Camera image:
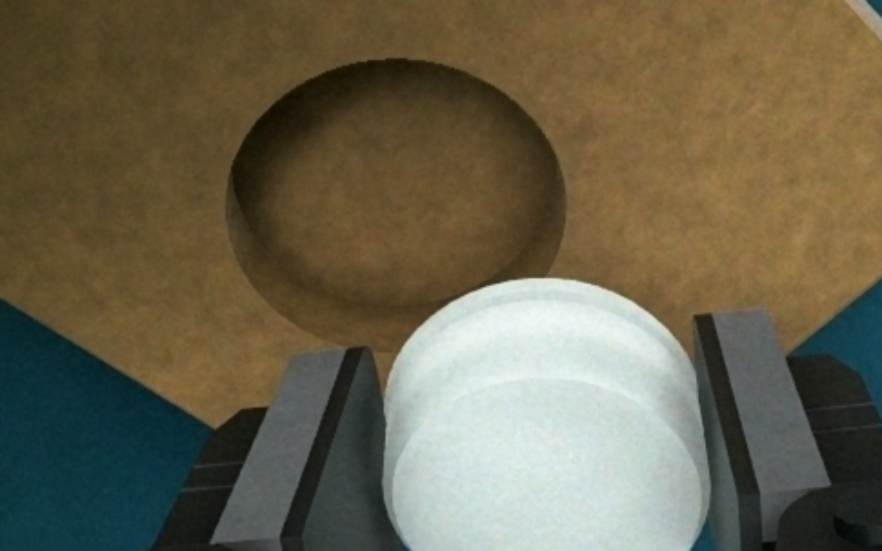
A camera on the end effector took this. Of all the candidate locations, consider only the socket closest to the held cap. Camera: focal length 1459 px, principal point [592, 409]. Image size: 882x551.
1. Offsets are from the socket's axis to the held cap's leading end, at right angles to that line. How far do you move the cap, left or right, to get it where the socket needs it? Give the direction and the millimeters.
12.4 mm left
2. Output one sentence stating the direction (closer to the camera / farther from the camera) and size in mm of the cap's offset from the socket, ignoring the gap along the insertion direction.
The cap is 10.0 mm farther from the camera.
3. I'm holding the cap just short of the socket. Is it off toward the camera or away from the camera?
It's off away from the camera.
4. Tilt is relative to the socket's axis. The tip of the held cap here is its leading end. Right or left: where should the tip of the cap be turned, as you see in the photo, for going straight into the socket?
left
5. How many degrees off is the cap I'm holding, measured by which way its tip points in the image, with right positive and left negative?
6°
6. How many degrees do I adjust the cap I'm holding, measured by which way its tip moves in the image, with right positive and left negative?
-6°
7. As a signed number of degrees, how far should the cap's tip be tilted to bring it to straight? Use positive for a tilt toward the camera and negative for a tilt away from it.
+3°
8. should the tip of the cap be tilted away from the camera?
no
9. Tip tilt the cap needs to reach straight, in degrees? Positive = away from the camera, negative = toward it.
-3°
